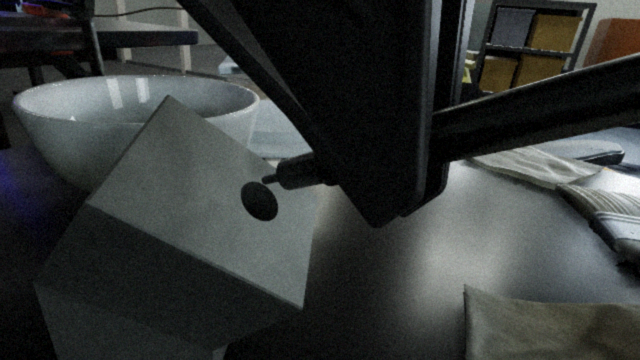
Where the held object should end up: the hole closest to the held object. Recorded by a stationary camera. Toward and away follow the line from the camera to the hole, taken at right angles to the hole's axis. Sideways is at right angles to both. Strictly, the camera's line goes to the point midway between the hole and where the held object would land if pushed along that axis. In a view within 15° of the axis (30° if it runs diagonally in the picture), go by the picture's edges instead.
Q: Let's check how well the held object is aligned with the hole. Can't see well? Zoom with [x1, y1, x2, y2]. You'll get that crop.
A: [190, 80, 350, 240]
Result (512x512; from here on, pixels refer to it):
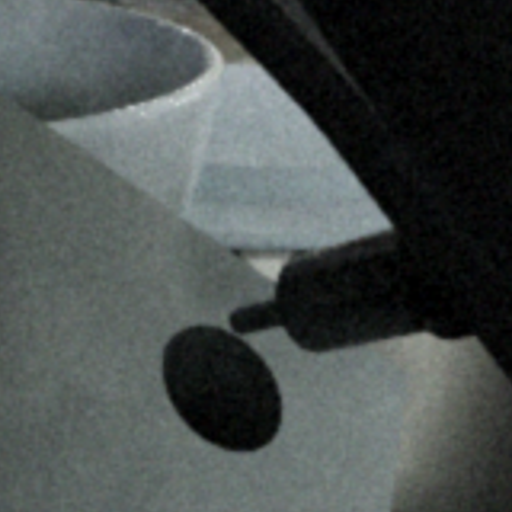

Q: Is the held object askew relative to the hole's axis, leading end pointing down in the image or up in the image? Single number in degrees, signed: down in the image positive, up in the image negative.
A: -18.0

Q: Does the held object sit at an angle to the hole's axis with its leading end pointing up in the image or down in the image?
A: Up
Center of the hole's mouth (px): (224, 387)
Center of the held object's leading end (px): (233, 323)
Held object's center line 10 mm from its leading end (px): (319, 301)
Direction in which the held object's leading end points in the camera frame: [-0.77, 0.17, 0.62]
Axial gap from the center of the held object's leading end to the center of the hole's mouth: 6 mm
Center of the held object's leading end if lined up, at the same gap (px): (264, 355)
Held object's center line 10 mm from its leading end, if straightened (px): (306, 260)
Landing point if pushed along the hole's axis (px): (194, 356)
